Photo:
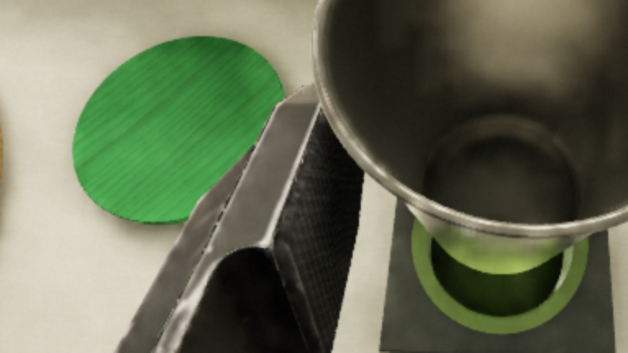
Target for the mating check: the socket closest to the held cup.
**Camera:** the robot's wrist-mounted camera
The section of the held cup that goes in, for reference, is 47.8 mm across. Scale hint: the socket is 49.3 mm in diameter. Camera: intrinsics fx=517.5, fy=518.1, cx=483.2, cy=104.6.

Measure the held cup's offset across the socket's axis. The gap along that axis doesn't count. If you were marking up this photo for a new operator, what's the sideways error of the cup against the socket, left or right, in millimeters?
Left, 1.4 mm

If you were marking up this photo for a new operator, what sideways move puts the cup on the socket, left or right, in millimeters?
Right, 1.4 mm

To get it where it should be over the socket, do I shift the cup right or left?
right

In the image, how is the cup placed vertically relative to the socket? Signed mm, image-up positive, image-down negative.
+5.8 mm

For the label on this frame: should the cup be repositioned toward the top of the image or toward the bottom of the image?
Bottom
